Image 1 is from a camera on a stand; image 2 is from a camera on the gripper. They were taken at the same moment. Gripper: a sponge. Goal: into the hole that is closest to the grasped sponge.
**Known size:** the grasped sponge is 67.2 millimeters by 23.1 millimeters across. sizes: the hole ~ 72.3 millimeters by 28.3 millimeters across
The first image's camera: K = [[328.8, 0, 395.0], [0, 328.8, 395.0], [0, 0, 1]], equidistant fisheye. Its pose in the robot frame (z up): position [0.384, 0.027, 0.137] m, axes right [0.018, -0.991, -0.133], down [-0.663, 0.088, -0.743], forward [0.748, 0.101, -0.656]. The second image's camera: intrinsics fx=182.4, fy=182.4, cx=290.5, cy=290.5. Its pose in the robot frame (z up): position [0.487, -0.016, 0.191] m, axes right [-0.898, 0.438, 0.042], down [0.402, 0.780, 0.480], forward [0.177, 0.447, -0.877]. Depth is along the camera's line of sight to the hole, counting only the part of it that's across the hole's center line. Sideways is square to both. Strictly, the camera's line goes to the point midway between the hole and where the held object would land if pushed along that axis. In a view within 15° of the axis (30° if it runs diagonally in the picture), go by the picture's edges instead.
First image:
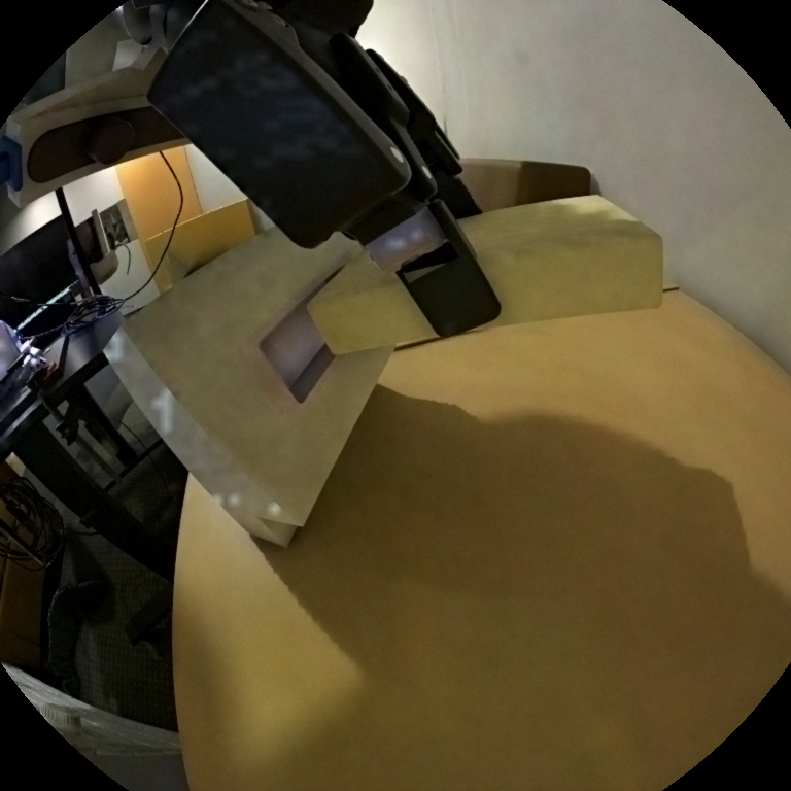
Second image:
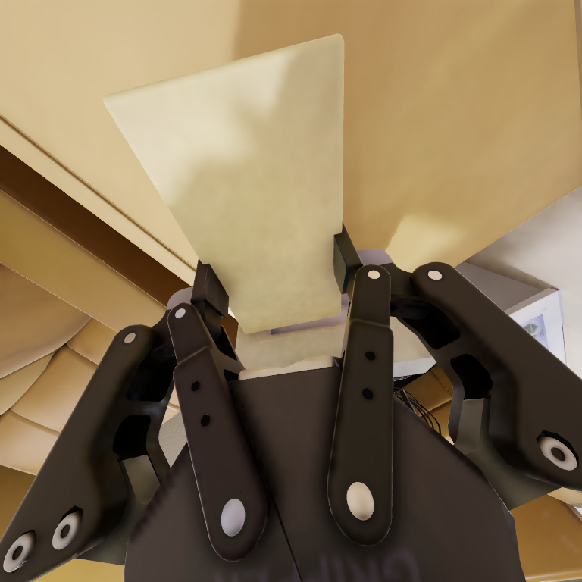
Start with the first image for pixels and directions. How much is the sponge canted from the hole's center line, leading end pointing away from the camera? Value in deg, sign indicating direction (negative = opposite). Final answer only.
-2
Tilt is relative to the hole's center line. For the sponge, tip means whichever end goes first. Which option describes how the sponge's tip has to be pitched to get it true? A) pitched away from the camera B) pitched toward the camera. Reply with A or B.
A
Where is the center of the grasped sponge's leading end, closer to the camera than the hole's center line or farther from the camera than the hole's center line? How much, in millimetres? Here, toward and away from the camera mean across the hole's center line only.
Farther, 14 mm
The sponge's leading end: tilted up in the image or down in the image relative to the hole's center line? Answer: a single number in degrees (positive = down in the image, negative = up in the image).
-3
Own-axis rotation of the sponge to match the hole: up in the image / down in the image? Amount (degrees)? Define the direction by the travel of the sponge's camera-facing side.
Up, 1°
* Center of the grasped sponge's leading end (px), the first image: (351, 291)
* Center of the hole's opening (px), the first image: (325, 322)
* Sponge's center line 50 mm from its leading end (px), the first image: (462, 263)
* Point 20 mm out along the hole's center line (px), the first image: (363, 310)
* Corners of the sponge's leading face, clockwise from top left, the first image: (302, 306), (367, 244), (384, 283), (332, 357)
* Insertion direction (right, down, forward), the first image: [-0.86, 0.12, 0.49]
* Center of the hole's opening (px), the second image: (312, 312)
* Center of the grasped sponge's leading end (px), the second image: (291, 313)
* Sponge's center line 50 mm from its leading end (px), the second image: (274, 254)
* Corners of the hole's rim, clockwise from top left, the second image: (266, 306), (352, 291), (365, 319), (266, 335)
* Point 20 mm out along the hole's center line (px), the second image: (310, 295)
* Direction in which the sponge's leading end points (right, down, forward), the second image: [0.18, 0.72, 0.67]
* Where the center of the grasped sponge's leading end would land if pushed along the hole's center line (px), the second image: (292, 320)
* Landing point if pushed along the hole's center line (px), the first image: (335, 297)
